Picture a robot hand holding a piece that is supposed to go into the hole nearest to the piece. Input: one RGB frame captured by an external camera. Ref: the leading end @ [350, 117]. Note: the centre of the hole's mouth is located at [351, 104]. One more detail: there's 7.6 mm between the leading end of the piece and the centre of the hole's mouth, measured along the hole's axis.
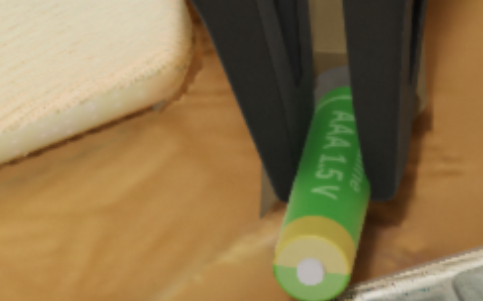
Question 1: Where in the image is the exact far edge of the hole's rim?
[351, 137]
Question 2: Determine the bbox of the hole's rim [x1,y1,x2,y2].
[310, 72, 392, 137]
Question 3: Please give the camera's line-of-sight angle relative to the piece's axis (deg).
28°
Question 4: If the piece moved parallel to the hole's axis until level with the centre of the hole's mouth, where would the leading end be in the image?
[350, 84]
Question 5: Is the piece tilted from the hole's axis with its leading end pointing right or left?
right
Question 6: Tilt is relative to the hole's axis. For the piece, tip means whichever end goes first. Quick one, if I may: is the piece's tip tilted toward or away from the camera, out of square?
Away
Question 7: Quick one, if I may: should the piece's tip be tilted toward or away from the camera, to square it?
Toward
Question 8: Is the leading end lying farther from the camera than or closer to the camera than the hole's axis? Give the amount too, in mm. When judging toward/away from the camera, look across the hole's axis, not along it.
closer, 3.6 mm
